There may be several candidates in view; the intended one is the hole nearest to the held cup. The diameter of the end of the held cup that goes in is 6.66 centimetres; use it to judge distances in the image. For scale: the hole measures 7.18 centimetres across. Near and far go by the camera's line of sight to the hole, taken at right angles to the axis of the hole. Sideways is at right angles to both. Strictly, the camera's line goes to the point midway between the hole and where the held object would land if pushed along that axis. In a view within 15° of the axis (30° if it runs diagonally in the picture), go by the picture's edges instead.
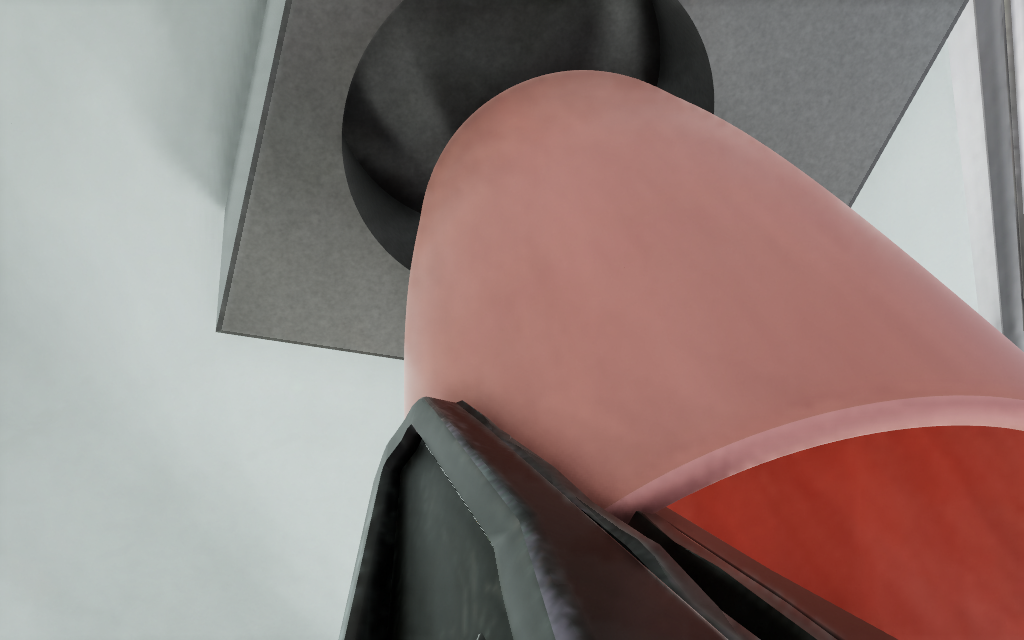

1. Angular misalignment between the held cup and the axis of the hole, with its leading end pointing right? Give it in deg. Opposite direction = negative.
1
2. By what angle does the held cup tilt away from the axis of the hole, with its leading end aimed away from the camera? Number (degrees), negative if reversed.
0
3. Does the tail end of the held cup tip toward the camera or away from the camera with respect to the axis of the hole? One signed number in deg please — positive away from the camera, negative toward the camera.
0
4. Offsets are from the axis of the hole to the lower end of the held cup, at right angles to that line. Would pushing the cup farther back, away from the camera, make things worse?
Yes
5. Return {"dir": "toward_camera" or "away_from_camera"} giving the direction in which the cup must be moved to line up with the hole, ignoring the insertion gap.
{"dir": "toward_camera"}
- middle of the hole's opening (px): x=533, y=140
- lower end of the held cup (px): x=565, y=203
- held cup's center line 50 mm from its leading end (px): x=644, y=365
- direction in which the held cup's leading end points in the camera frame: [-0.19, -0.57, 0.80]
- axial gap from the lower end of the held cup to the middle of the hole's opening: 7.5 mm
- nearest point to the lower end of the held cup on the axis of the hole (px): x=542, y=157
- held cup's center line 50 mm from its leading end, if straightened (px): x=649, y=361
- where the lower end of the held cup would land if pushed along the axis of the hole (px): x=555, y=185
